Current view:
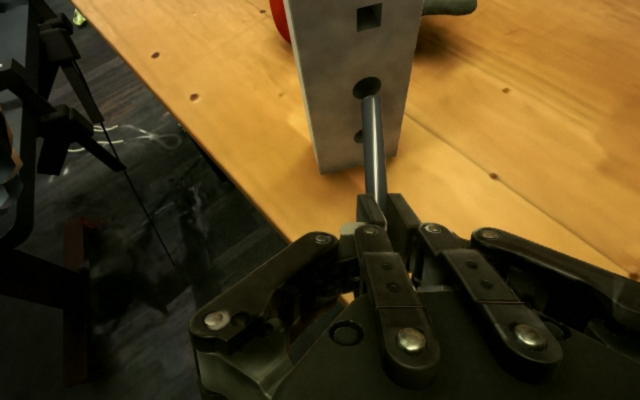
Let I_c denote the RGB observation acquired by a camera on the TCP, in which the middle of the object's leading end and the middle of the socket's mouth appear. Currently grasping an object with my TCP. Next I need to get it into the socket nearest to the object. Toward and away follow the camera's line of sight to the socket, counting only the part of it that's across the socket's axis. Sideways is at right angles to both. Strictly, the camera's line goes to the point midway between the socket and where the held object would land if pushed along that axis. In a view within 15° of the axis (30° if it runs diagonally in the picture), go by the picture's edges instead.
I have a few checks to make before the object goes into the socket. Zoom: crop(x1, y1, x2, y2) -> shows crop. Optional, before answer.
crop(310, 40, 440, 170)
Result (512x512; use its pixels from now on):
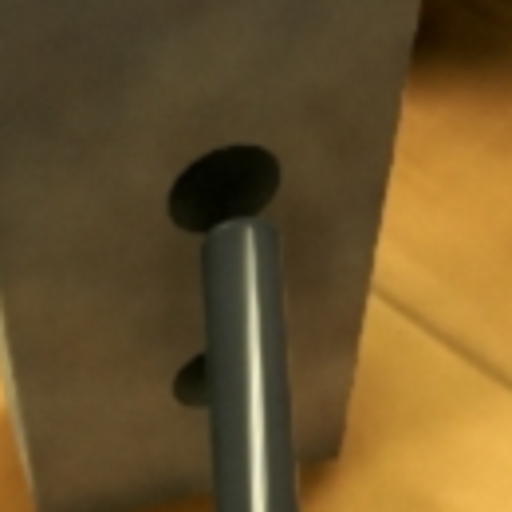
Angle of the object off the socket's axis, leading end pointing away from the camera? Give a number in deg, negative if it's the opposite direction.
-9
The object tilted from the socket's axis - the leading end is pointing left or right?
right
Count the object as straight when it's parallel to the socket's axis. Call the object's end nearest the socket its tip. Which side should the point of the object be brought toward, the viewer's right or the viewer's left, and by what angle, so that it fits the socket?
The viewer's left, 16°
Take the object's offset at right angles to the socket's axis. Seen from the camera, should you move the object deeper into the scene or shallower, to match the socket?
Deeper
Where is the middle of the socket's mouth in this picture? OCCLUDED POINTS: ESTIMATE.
(224, 191)
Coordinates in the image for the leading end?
(241, 231)
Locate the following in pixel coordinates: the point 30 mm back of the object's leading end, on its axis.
(253, 431)
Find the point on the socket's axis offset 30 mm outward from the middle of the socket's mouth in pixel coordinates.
(288, 347)
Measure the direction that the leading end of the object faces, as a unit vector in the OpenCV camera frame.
[-0.02, -0.97, 0.25]
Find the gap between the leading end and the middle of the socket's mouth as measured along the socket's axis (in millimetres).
11.3 mm
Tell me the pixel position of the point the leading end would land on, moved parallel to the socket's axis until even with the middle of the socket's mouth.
(217, 175)
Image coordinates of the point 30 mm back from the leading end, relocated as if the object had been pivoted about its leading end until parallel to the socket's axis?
(309, 398)
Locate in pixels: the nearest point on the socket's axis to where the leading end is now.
(247, 247)
